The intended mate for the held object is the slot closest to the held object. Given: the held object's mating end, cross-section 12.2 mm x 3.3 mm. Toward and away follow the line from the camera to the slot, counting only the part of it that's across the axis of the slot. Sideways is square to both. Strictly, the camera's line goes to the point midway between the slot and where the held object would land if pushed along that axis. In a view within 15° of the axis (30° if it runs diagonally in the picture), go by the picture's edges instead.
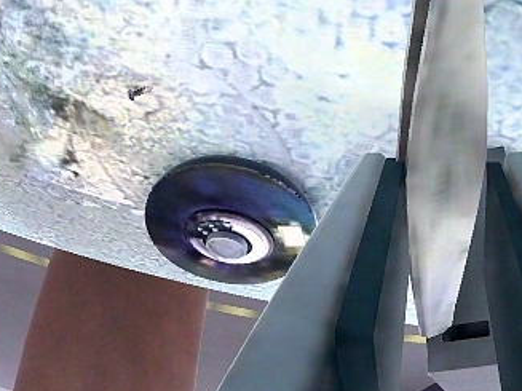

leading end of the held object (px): [435, 331]
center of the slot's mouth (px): [465, 331]
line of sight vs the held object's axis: 19.9°
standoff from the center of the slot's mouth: 2.6 mm
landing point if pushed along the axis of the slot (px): [437, 334]
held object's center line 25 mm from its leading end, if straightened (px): [411, 296]
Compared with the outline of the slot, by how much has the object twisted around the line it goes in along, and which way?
Anticlockwise, 20.1°.
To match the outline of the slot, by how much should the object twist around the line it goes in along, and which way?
Clockwise, 20.1°.
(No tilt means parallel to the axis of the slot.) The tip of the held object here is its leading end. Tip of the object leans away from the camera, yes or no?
Yes
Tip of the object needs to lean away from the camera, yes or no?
No
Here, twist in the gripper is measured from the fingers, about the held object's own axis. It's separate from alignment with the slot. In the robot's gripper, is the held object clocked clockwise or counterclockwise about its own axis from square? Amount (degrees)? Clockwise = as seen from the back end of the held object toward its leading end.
22.9° counterclockwise
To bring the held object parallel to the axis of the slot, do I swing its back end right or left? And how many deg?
12.5° left
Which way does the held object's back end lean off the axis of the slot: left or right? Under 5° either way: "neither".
right
